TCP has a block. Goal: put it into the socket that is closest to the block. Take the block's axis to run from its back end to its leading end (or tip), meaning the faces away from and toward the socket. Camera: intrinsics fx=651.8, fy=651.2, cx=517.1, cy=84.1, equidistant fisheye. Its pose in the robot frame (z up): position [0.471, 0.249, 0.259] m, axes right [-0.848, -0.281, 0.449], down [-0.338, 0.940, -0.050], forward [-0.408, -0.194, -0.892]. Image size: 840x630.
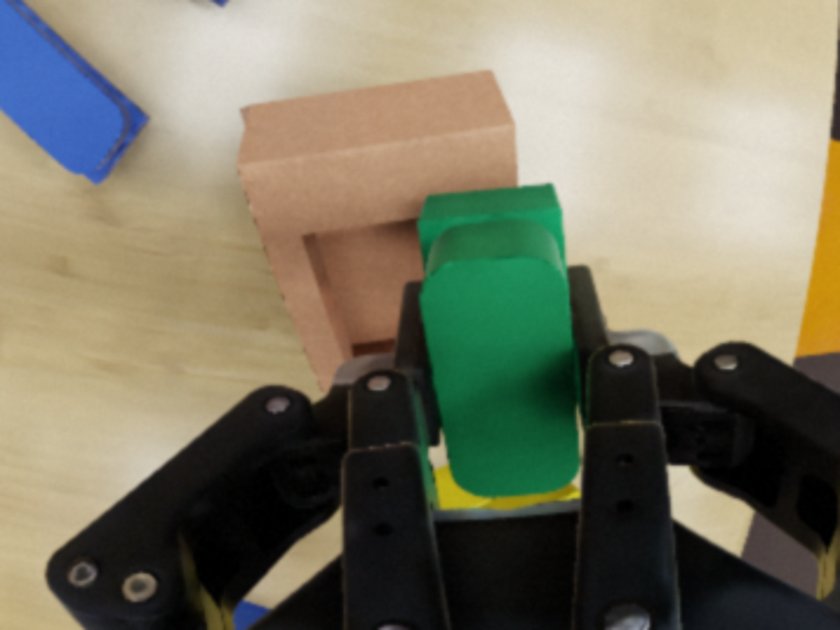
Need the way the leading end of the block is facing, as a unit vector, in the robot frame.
[-0.33, -0.31, -0.89]
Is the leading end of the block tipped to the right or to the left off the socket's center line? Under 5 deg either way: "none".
Right
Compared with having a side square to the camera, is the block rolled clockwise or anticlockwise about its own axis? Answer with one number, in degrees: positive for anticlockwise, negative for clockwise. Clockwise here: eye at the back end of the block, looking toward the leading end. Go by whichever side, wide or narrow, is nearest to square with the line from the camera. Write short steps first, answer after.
Across its leading end, its midline runs from [441, 310] to [563, 299]
Square to the camera, that would run from [441, 306] to [563, 303]
So it's rolled about 4° anticlockwise
So: 4
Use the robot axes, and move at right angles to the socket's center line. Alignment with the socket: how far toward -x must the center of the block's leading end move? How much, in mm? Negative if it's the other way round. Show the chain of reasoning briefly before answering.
Move to the right ≈ -30.4 mm, along [-0.84, -0.45, 0.29]
Move further from the camera ≈ 11.4 mm, along [-0.54, 0.71, -0.45]
x: -30.4 × -0.84 + 11.4 × -0.54 = 19.4 mm
So: -19.4
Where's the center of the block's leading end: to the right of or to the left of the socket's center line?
Right
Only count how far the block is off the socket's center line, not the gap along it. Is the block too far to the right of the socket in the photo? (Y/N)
Y
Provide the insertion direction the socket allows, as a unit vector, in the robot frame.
[0.00, -0.54, -0.84]
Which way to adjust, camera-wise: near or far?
Far.
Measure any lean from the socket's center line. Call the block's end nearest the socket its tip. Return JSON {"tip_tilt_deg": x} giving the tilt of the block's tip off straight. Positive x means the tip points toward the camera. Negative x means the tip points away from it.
{"tip_tilt_deg": -22}
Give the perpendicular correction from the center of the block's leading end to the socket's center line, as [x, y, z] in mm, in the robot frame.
[19.6, 21.9, -14.0]
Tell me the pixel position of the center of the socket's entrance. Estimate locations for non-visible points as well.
[387, 311]
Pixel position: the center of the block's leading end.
[502, 305]
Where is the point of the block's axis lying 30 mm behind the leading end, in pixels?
[504, 368]
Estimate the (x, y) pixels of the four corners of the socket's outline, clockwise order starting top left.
[301, 234], [431, 215], [457, 369], [353, 385]
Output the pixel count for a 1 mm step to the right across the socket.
3.5
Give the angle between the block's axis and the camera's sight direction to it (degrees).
27 deg
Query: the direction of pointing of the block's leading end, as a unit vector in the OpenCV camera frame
[-0.04, -0.13, 0.99]
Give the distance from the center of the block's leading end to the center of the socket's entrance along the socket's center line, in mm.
15.5 mm
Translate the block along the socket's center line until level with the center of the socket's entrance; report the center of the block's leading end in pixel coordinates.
[490, 264]
